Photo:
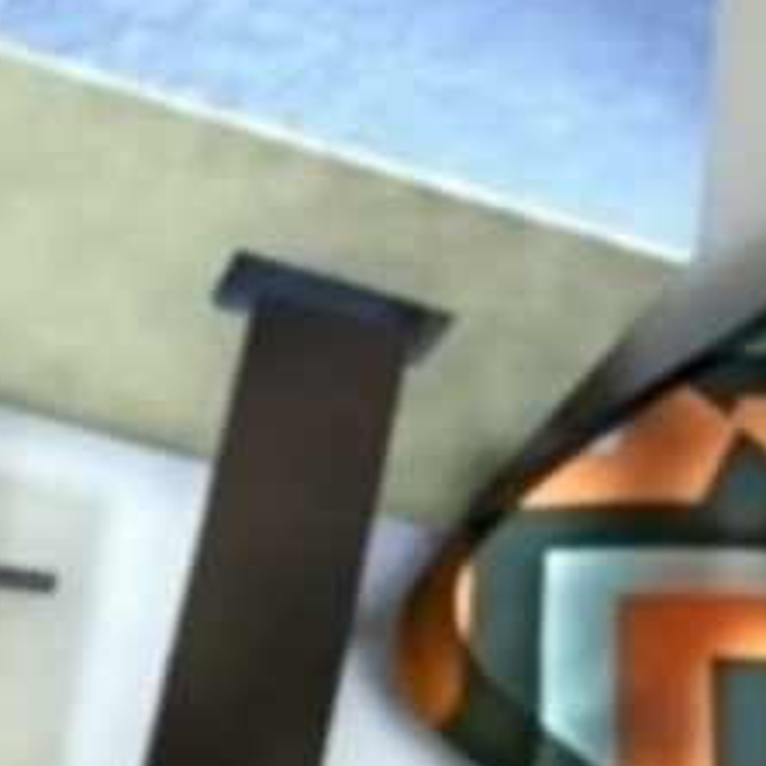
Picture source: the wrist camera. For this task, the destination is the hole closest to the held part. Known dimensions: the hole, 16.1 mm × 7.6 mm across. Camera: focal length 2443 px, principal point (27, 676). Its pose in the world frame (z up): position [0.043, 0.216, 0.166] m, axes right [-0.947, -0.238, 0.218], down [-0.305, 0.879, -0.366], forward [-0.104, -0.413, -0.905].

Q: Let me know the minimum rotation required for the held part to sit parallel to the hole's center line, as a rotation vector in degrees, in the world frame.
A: [6, 0, 1]
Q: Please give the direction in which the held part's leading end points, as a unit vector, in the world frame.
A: [0.04, -0.99, 0.11]
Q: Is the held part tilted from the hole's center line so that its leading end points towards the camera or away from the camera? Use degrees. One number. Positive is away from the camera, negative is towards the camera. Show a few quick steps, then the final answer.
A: Leading end at (332, 313)
20 mm back along its center line: (272, 595)
If it were straight, that would be at (287, 583)
The difference has a component of 15.7 px away from the camera
At about 7.36 px/mm, that's 15.7 / 7.36 = 2.1 mm
Its rear end leans asin(2.1 / 20) = 6° that way, so its leading end points towards the camera
Final answer: -6
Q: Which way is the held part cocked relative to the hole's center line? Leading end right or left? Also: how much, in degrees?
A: right, 2°
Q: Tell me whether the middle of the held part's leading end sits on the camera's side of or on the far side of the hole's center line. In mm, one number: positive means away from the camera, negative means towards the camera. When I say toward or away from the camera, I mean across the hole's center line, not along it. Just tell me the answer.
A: -10.0
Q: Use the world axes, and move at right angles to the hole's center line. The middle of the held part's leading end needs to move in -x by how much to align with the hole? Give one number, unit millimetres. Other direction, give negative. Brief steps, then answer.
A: Move right ≈ -0.2 mm, along [-0.97, -0.05, 0.24]
Move away from the camera ≈ 10.0 mm, along [-0.24, -0.01, -0.97]
x: -0.2 × -0.97 + 10.0 × -0.24 = -2.2 mm
Final answer: 2.2
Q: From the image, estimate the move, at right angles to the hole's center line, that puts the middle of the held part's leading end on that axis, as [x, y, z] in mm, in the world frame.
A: [-2.2, -0.1, -9.7]
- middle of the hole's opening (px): (330, 310)
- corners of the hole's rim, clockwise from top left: (237, 248), (458, 315), (418, 368), (205, 305)
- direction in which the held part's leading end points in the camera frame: [0.22, -0.93, 0.30]
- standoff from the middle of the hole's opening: 6.8 mm
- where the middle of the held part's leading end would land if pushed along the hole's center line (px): (347, 227)
